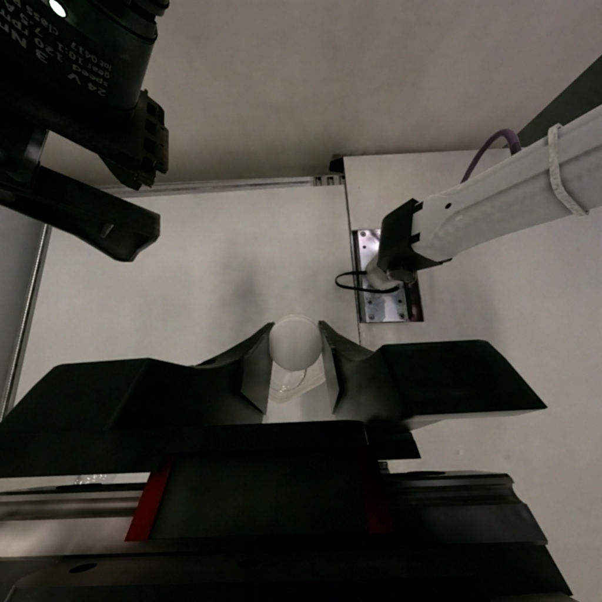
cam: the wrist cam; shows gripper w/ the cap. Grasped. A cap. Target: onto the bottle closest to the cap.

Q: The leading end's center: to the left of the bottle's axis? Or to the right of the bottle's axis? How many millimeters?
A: Right, 12 mm
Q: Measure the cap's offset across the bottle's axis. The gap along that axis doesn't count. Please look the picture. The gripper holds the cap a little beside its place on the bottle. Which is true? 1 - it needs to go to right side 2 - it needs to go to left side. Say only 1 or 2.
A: 2
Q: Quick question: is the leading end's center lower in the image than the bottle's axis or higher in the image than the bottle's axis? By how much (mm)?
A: Higher, 23 mm
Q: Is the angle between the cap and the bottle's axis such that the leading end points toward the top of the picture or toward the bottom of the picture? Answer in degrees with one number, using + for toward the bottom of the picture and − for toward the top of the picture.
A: -11
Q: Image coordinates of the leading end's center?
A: (295, 339)
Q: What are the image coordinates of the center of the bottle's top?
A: (281, 369)
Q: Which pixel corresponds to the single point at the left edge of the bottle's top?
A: (259, 369)
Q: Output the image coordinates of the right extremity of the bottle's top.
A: (303, 369)
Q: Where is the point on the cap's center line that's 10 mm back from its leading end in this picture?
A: (295, 343)
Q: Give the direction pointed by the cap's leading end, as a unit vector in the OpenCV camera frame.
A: [0.01, -0.02, 1.00]
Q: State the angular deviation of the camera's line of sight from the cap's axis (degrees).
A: 14°
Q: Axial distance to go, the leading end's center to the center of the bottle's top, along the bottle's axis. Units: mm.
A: Hard to tell when looking along the axis: roughly 4 to 20 mm. A look from the side would settle it.
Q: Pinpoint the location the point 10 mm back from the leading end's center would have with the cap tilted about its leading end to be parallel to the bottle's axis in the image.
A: (294, 340)
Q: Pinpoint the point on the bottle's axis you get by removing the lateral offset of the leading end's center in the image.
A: (279, 371)
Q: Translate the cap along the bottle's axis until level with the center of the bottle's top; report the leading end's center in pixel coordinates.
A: (296, 339)
